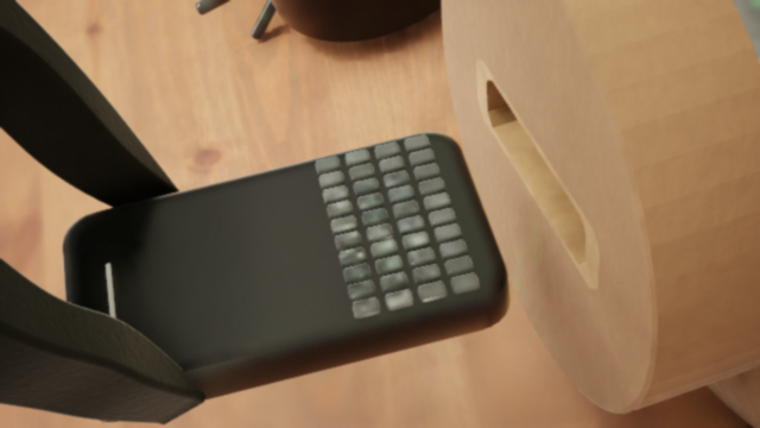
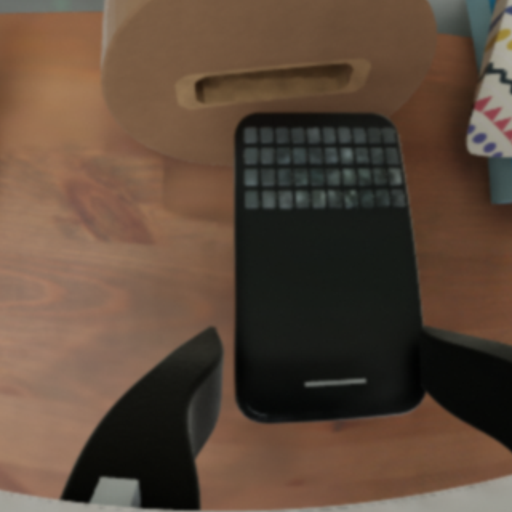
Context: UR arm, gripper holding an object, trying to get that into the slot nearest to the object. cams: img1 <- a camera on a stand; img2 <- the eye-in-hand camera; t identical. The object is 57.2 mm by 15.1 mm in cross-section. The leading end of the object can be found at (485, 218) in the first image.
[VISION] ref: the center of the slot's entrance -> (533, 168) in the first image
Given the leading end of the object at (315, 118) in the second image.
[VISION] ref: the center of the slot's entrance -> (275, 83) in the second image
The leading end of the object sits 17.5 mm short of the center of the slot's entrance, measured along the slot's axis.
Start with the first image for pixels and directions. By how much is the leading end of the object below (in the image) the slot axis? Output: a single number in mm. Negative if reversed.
+7.9
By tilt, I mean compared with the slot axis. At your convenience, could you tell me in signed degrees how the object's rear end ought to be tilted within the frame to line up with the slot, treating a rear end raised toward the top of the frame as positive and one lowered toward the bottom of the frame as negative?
-4°
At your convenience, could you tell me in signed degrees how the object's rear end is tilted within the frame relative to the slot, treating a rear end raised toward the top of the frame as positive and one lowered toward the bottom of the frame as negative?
+4°
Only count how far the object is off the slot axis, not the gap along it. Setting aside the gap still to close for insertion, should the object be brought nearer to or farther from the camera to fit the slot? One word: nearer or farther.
farther
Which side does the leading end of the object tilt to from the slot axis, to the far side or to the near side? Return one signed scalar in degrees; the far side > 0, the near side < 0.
-7
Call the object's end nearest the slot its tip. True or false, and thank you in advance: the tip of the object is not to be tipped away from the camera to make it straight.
False
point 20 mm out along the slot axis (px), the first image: (457, 192)
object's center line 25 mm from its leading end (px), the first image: (383, 243)
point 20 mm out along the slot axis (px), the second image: (285, 129)
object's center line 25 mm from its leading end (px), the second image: (320, 184)
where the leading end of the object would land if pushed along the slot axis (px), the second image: (304, 79)
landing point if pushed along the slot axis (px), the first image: (552, 196)
